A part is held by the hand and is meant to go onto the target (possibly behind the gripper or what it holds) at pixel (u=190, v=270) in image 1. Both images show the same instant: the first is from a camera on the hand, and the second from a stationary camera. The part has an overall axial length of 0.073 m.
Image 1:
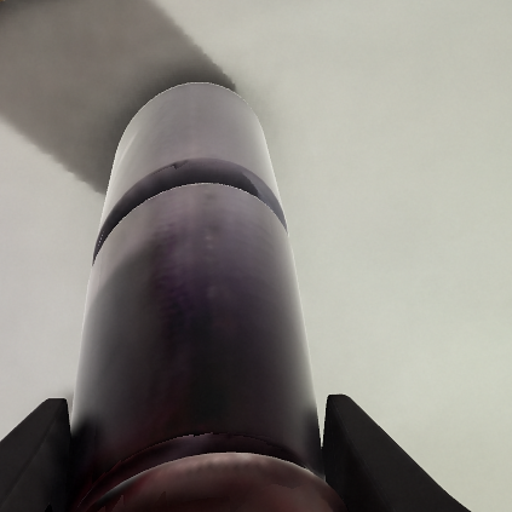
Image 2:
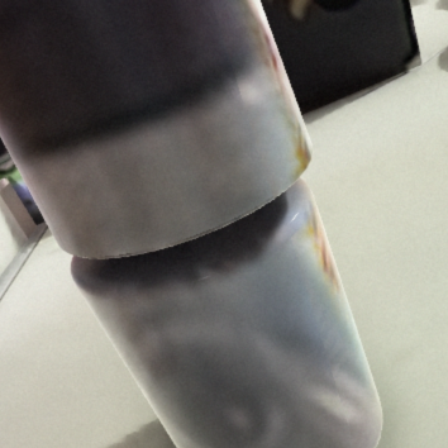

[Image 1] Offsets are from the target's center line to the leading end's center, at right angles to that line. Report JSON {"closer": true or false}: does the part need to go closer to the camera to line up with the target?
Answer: {"closer": true}
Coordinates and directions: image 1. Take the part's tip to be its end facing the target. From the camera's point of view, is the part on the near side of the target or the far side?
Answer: The far side.
